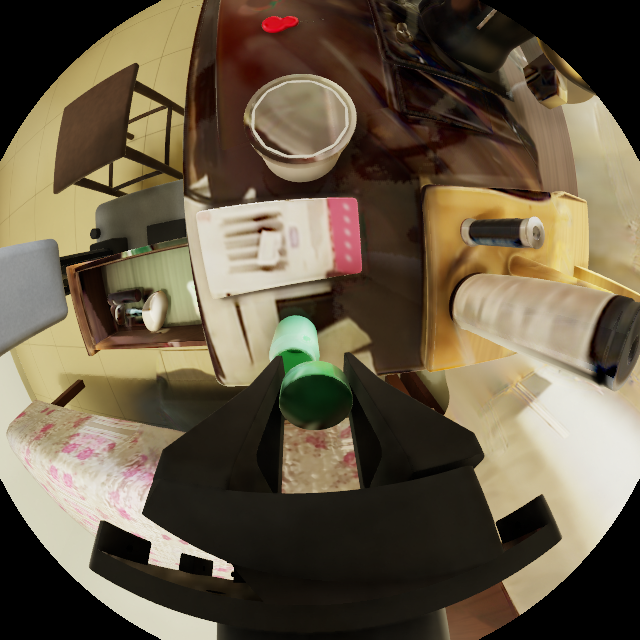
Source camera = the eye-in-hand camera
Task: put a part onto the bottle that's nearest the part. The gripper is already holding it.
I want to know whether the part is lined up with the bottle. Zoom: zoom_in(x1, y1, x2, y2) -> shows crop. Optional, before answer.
zoom_in(220, 280, 360, 420)
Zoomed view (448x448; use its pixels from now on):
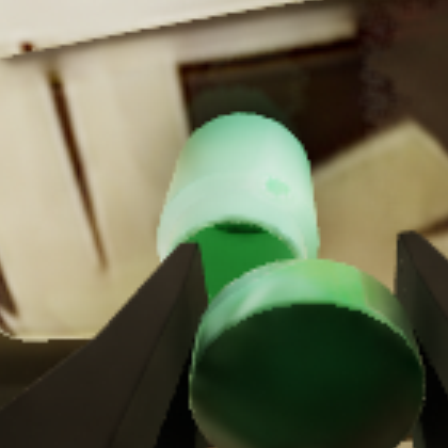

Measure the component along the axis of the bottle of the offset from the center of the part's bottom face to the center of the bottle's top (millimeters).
28 mm

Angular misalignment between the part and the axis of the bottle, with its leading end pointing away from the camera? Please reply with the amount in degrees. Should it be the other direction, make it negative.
-0.7

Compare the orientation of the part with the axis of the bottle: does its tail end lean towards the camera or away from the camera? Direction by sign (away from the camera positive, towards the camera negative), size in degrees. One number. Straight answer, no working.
0.7

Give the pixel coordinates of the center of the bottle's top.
(235, 281)

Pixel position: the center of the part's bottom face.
(304, 350)

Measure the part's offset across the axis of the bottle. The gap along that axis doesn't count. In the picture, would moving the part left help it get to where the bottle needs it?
Yes

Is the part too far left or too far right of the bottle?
right

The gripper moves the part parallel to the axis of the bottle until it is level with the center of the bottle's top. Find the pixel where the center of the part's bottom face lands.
(297, 253)

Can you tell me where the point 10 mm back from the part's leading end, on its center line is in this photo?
(307, 397)

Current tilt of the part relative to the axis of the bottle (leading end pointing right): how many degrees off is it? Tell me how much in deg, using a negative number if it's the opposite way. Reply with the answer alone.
0.2

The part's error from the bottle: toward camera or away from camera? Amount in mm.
Toward camera, 5 mm.

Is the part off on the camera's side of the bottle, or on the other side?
the camera's side

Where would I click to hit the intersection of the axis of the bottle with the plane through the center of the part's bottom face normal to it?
(228, 381)

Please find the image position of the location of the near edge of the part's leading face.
(307, 255)

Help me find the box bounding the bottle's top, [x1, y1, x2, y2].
[161, 215, 308, 342]

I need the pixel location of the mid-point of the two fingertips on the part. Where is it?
(300, 268)
